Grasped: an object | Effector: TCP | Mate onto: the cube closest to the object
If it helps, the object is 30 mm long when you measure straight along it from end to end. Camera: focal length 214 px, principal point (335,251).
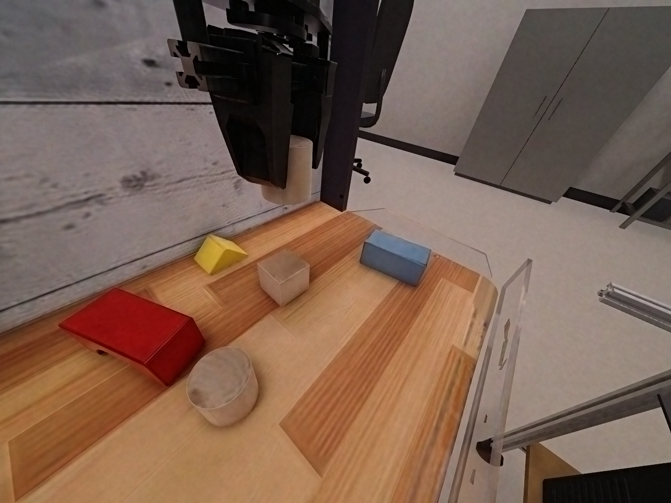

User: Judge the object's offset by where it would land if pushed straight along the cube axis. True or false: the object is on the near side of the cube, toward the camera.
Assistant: True
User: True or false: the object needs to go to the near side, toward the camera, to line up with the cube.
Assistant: False
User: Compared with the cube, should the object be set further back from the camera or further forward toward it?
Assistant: Further back
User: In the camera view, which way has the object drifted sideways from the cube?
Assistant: To the right
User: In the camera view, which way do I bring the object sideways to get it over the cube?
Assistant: To the left
